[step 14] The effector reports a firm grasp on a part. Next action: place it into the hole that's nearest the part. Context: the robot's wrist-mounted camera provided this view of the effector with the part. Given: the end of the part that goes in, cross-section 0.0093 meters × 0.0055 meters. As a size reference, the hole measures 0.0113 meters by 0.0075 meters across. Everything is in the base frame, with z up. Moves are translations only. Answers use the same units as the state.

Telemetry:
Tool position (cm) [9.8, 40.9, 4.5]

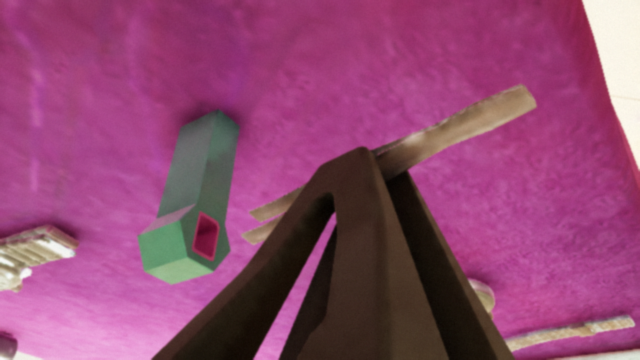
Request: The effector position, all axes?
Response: [9.8, 40.9, 4.5]
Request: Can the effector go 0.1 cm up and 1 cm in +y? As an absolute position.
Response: [9.8, 41.9, 4.6]
